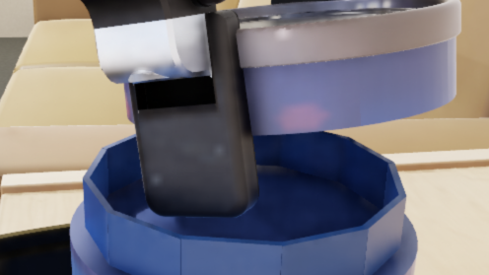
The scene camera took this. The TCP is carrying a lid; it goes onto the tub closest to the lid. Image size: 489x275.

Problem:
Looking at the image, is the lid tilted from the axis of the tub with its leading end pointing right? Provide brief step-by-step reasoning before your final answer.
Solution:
Leading end at (284, 99)
10 mm back along its center line: (282, 56)
If it were straight, that would be at (287, 57)
The difference has a component of 5.2 px left
At about 4.47 px/mm, that's 5.2 / 4.47 = 1.2 mm
Its upper end leans asin(1.2 / 10) = 7° that way, so its leading end points right
Final answer: yes
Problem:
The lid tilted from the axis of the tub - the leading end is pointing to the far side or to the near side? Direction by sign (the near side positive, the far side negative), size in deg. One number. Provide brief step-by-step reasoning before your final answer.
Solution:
If it were straight, the lid would be seen about 73° from end-on
It's seen about 80° from end-on
Its upper end leans 80 - 73 = 7° to the far side, so its leading end points to the near side
Final answer: 7
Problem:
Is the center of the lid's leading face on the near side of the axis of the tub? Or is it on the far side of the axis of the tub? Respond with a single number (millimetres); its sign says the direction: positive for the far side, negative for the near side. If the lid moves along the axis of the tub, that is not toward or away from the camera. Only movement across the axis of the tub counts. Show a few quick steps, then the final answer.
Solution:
Leading end at (284, 99), tub at (242, 169)
Gap along the axis ≈ 8.8 mm
Pushed straight on, it lands at (282, 135)
Its miss has a component of 35.7 px to the far side
Scale that way ≈ 1.65 px/mm
Offset = 35.7 / 1.65 = 21.6 mm
Final answer: 21.6
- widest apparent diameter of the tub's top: 319 px
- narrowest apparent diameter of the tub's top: 125 px
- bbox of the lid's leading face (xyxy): [127, 74, 455, 136]
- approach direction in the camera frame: [0.01, 0.93, 0.38]
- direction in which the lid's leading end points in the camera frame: [0.10, 0.97, 0.24]
